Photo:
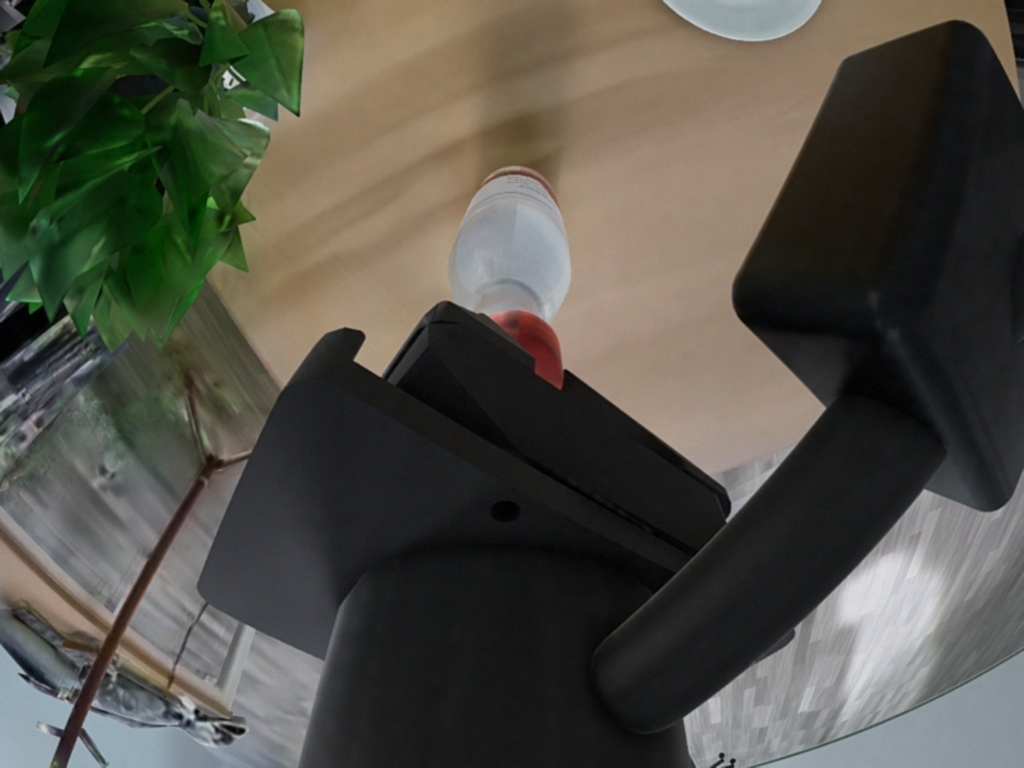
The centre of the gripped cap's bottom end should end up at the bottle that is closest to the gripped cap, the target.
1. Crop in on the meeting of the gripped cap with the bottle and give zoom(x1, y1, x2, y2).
zoom(430, 250, 650, 470)
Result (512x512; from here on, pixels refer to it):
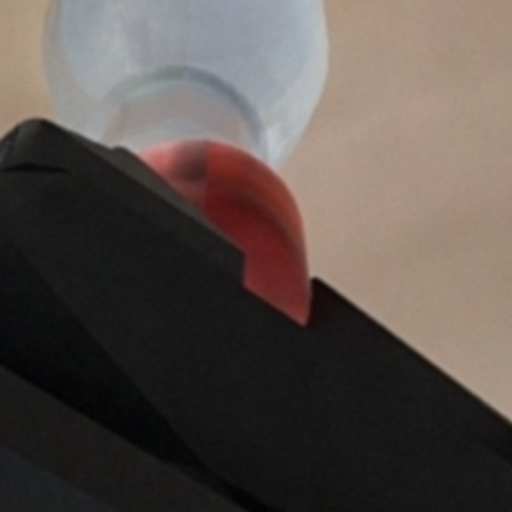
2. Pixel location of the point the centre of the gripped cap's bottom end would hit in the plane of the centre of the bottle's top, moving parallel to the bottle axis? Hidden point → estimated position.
x=196, y=173
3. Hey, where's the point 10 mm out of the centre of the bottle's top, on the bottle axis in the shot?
x=168, y=222
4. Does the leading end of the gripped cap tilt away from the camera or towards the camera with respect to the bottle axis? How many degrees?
0°
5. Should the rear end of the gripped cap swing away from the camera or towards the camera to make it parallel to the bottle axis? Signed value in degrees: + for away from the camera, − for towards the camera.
0
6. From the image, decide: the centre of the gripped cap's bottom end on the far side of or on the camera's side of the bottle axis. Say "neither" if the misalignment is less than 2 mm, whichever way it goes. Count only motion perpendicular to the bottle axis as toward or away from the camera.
camera's side
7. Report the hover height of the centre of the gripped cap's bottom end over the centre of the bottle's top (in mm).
22.8 mm
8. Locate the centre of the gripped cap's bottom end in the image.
x=193, y=244
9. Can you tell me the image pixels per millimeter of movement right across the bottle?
6.2
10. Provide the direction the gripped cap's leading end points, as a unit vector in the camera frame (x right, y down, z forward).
[0.02, -0.54, 0.84]
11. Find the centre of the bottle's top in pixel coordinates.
x=171, y=192
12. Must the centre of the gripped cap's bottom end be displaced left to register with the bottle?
yes
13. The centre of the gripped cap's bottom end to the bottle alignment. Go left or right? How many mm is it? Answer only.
left, 3.8 mm
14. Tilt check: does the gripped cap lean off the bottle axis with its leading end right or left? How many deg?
0°
